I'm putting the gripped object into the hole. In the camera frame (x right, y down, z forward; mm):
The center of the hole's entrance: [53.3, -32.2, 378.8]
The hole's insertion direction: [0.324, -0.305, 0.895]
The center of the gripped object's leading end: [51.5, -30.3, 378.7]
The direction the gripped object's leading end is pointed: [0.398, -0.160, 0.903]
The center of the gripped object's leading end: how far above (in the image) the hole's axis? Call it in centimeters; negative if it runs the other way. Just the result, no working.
-0.17

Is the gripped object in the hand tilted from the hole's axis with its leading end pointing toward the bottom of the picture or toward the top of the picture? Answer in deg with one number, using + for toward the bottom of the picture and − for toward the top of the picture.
8

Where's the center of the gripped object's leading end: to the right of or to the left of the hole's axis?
Left
